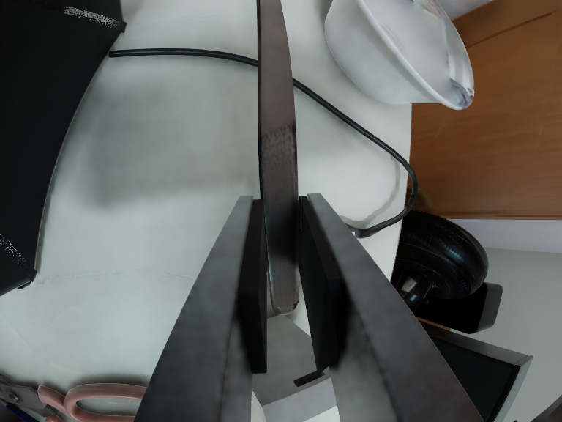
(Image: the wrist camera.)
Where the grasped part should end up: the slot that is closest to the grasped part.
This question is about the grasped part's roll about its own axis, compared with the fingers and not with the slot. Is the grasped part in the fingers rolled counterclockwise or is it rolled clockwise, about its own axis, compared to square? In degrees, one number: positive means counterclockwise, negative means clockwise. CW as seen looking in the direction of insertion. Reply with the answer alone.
14

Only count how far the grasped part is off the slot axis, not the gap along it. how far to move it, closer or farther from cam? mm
closer, 3.0 mm

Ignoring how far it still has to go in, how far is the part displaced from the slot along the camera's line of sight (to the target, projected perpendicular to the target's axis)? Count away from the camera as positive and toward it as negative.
+3.0 mm

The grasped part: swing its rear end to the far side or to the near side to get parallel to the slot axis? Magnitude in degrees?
Far side, 9°

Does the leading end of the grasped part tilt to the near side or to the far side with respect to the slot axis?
Far side

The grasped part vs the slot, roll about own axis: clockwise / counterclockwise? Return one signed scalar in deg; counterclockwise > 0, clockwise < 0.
-8

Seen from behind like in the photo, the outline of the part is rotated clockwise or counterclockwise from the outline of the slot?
clockwise

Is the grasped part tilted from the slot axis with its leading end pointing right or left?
Left

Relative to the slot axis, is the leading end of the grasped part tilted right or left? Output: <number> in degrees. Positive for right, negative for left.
-4

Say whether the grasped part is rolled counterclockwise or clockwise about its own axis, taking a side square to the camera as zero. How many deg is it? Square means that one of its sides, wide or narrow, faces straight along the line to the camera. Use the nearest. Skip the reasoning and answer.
Counterclockwise, 15°

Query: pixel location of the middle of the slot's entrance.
(309, 377)

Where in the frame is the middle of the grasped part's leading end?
(285, 314)

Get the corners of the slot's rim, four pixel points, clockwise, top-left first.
(292, 380), (319, 369), (325, 374), (297, 387)

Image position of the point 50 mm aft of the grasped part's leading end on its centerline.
(275, 166)

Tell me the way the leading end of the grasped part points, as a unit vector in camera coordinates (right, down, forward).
[0.06, 0.98, 0.20]

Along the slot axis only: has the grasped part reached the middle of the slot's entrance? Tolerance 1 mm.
No

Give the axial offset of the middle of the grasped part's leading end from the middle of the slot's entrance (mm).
28.7 mm

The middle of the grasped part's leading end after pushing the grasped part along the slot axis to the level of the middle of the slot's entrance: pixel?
(295, 375)

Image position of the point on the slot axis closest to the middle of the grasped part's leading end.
(300, 316)
